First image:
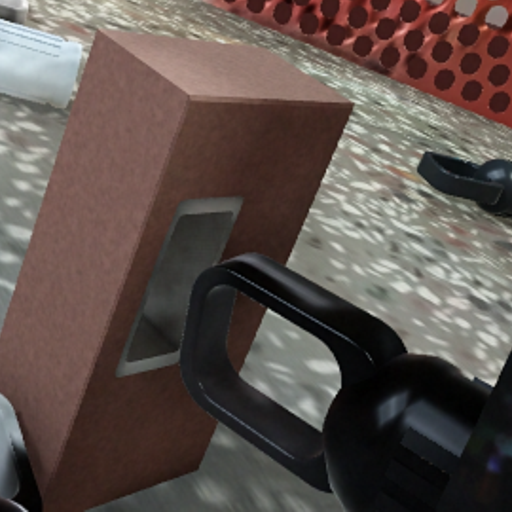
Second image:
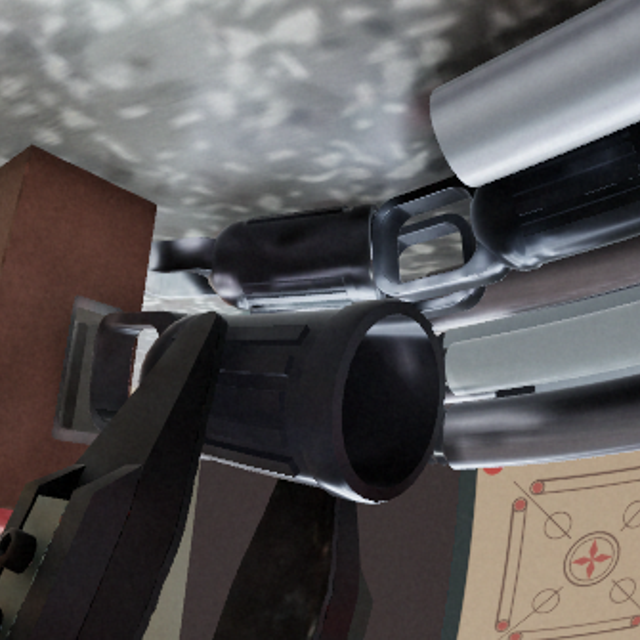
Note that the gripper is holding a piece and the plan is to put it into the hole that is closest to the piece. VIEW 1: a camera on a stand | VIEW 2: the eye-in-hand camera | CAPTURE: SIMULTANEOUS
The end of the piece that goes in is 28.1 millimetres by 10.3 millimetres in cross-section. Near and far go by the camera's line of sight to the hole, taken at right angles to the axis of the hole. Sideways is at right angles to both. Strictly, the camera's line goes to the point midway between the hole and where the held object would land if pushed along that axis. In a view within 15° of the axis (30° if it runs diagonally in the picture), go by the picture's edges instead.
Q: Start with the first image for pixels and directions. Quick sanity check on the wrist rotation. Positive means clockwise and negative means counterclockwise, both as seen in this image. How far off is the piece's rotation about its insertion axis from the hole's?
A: -7°
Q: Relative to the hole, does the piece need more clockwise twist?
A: Yes.
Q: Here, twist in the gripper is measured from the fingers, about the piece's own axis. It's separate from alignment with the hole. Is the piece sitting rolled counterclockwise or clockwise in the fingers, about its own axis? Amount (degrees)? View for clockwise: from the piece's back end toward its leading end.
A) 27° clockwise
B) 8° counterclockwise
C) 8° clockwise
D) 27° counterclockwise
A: D
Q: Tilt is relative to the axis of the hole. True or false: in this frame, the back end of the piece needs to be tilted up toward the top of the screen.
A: False
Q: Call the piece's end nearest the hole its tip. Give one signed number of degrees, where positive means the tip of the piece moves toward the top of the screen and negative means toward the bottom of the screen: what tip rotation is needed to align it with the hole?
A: 9
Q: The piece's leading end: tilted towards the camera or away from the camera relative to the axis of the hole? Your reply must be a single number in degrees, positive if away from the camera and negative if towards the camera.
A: -1
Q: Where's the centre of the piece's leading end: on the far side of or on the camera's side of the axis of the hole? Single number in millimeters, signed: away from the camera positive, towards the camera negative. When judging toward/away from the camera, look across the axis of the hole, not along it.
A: -0.1
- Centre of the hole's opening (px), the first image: [178, 287]
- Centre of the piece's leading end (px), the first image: [202, 313]
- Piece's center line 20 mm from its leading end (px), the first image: [291, 370]
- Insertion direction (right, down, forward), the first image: [-0.64, -0.47, 0.60]
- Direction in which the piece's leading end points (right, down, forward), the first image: [-0.74, -0.36, 0.56]
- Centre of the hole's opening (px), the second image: [90, 371]
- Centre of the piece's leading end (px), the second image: [108, 370]
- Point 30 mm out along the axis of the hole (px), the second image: [166, 370]
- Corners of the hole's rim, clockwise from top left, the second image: [77, 306], [120, 320], [103, 435], [57, 427]
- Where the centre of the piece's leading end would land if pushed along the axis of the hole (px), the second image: [91, 370]
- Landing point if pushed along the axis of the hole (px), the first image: [176, 289]
